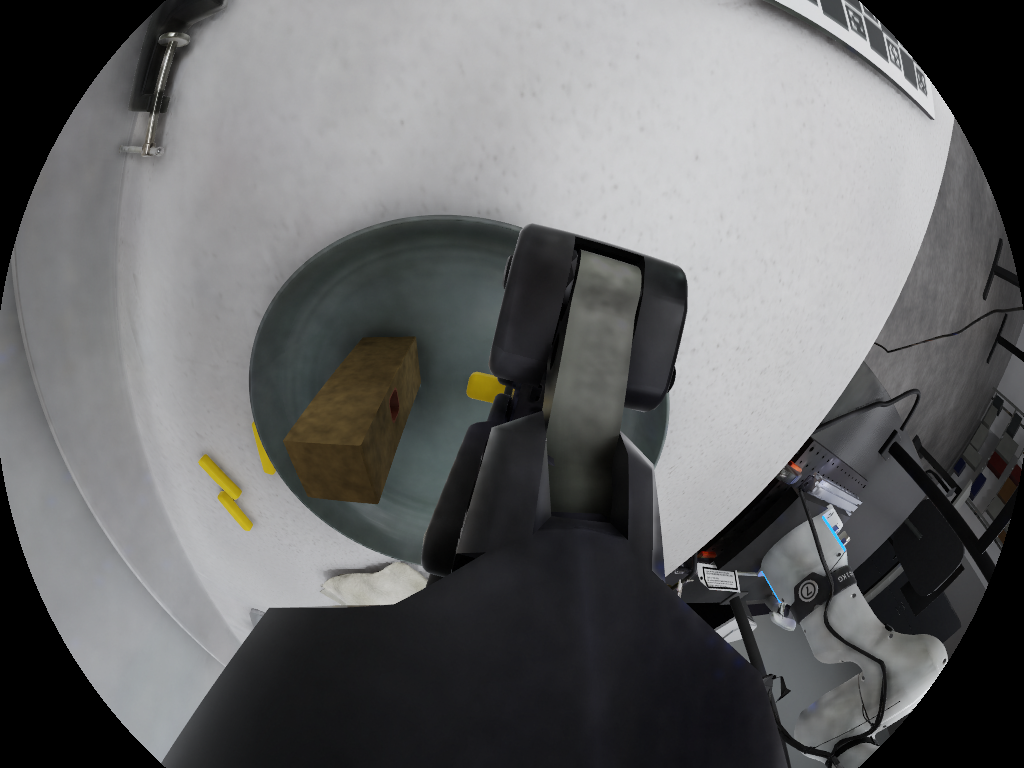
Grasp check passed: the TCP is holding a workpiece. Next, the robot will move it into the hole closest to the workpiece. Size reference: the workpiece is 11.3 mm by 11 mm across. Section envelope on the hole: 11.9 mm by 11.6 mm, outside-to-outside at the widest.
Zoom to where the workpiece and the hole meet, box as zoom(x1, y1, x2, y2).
zoom(340, 290, 530, 480)
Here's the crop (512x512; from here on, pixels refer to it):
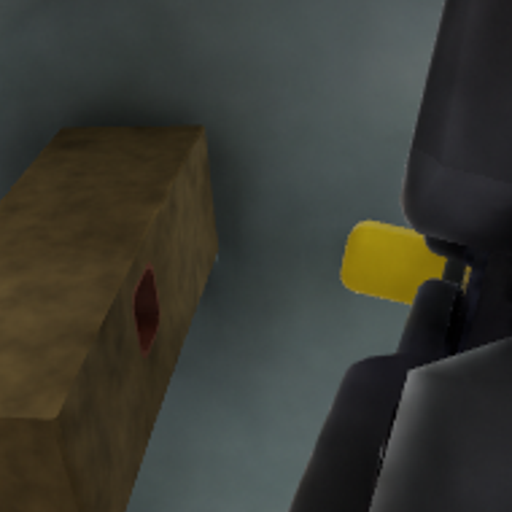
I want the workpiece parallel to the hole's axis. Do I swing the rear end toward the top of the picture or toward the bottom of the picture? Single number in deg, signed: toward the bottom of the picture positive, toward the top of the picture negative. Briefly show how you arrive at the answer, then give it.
Leading end at (346, 251)
10 mm back along its center line: (405, 265)
If it were straight, that would be at (407, 251)
The difference has a component of 13.4 px toward the bottom of the picture
At about 6.14 px/mm, that's 13.4 / 6.14 = 2.2 mm
Its rear end leans asin(2.2 / 10) = 13° that way, so its leading end points toward the top of the picture
Final answer: -13
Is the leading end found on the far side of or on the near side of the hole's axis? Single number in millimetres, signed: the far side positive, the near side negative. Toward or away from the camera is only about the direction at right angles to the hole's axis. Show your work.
Leading end at (346, 251), hole at (147, 310)
Gap along the axis ≈ 32.7 mm
Pushed straight in, it lands at (153, 251)
Its miss has a component of 5.8 px to the far side
Scale that way ≈ 1.72 px/mm
Offset = 5.8 / 1.72 = 3.4 mm
Final answer: 3.4
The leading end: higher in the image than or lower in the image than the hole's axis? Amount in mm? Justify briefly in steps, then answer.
Leading end at (346, 251), hole at (147, 310)
Gap along the axis ≈ 32.7 mm
Pushed straight in, it lands at (153, 251)
Its miss has a component of 58.9 px toward the top of the picture
Scale that way ≈ 6.05 px/mm
Offset = 58.9 / 6.05 = 9.7 mm
Final answer: higher, 9.7 mm
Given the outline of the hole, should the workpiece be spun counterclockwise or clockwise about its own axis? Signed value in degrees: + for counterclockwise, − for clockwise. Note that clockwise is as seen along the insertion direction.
19
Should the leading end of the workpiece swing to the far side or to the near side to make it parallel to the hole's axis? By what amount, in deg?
far side, 1 degree
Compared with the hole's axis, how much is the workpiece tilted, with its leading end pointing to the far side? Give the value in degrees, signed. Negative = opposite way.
-1
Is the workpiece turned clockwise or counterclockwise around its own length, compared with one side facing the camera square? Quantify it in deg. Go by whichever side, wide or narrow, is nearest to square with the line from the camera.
counterclockwise, 12 degrees
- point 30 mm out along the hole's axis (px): (327, 312)
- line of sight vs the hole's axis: 73 degrees
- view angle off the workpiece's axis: 85 degrees
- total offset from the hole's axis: 10.3 mm
